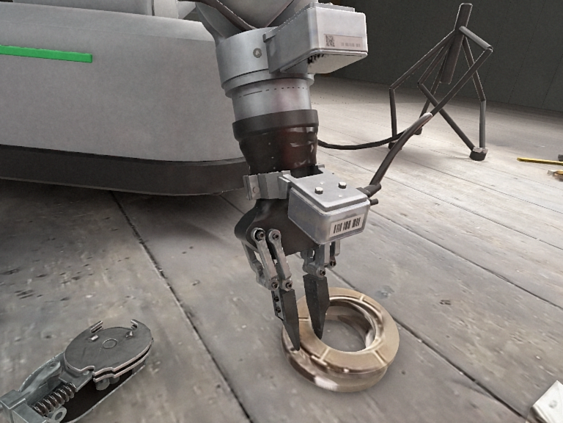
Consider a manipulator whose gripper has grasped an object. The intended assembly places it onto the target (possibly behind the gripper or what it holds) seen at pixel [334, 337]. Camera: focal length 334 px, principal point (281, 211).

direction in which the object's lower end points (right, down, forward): [-0.05, 0.87, 0.49]
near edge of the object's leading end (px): (332, 375)
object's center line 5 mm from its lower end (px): (342, 325)
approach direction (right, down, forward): [-0.08, 0.90, 0.43]

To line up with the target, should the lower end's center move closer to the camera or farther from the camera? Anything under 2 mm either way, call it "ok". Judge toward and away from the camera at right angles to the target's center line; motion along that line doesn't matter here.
closer

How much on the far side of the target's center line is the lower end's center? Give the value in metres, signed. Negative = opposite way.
+0.0071

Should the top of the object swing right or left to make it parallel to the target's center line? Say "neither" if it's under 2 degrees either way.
neither
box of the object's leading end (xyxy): [288, 291, 397, 379]
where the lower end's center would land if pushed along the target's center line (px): (341, 333)

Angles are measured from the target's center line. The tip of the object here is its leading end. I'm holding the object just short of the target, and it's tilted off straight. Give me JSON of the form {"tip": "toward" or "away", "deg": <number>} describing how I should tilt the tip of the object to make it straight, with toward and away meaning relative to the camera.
{"tip": "toward", "deg": 4}

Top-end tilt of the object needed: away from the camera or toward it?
The top end needs tilting 4° away from the camera.
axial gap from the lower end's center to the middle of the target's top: 0.0055 m
